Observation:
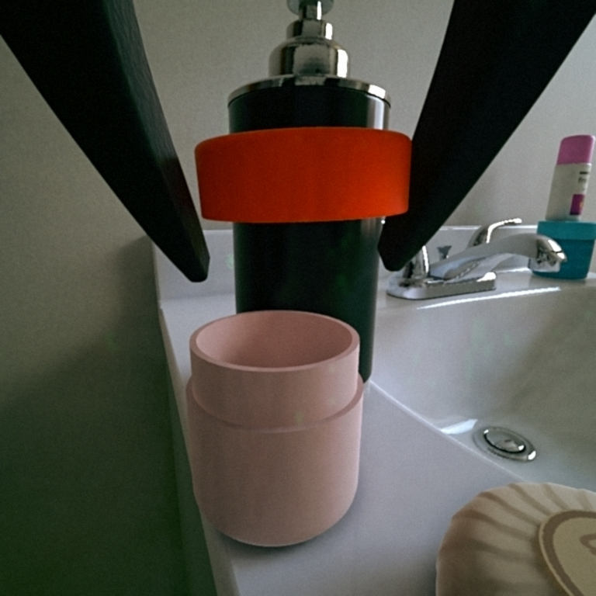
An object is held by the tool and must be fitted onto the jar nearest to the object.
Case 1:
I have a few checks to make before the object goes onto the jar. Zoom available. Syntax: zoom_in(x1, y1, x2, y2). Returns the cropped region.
zoom_in(90, 140, 460, 510)
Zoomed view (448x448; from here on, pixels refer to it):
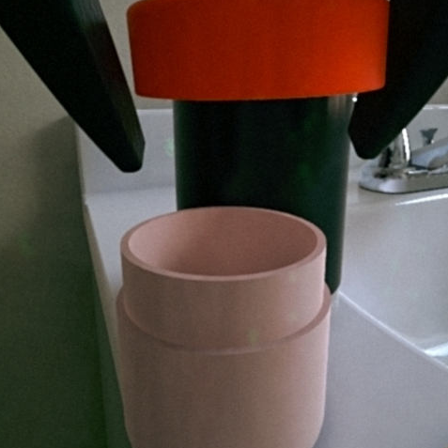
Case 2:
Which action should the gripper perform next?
Tilt the object's rear end 3° right and 3° farther from the camera, pivoting on its leading end. Shift the object 8.1 mm left. Then push it straight on.
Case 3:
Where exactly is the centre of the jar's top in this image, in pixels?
[224, 235]
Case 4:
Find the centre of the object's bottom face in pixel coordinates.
[258, 88]
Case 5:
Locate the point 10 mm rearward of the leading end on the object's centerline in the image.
[257, 42]
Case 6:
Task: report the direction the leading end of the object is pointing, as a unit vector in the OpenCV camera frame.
[0.03, 0.95, 0.30]
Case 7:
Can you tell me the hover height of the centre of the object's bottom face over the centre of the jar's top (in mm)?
35.9
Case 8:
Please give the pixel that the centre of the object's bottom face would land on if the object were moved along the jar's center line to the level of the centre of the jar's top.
[256, 236]
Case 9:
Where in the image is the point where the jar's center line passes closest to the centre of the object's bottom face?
[223, 88]
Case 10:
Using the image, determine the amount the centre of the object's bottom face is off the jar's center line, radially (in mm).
8.1
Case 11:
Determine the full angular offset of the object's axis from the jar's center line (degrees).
4
